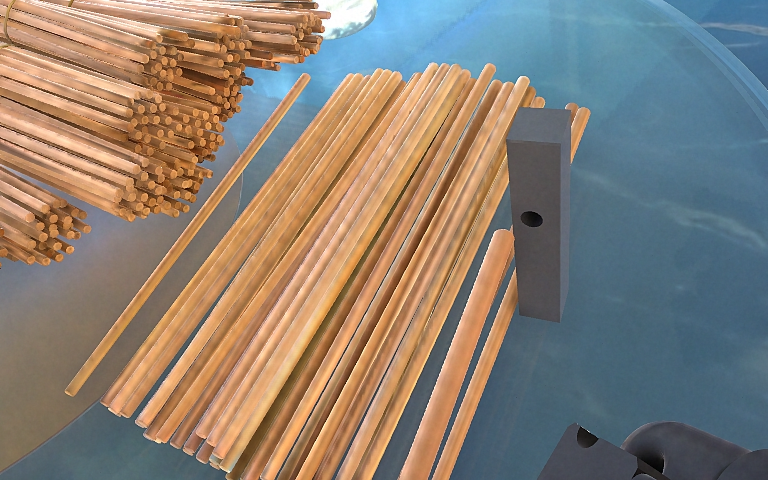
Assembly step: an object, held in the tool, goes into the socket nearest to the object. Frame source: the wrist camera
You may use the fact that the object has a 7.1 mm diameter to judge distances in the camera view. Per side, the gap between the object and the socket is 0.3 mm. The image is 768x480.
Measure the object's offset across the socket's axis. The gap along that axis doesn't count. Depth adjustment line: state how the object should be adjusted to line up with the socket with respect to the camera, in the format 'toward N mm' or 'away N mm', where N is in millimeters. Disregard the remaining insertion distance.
away 3 mm
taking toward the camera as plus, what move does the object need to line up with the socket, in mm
-3 mm
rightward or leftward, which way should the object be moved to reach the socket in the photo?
rightward
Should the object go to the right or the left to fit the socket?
It should go to the right.
